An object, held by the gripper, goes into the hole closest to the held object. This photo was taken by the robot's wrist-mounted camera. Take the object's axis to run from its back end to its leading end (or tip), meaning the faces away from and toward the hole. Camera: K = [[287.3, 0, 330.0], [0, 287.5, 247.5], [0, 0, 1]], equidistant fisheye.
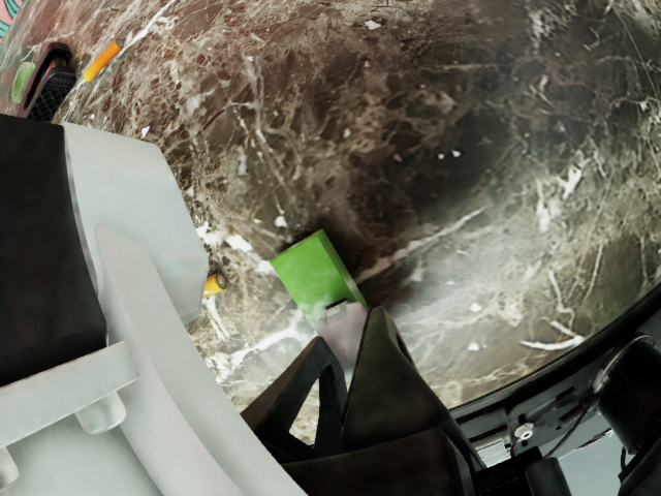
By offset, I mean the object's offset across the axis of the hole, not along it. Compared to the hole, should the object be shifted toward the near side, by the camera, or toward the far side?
Toward the far side, 3.0 mm.
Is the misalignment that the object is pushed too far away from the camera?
No
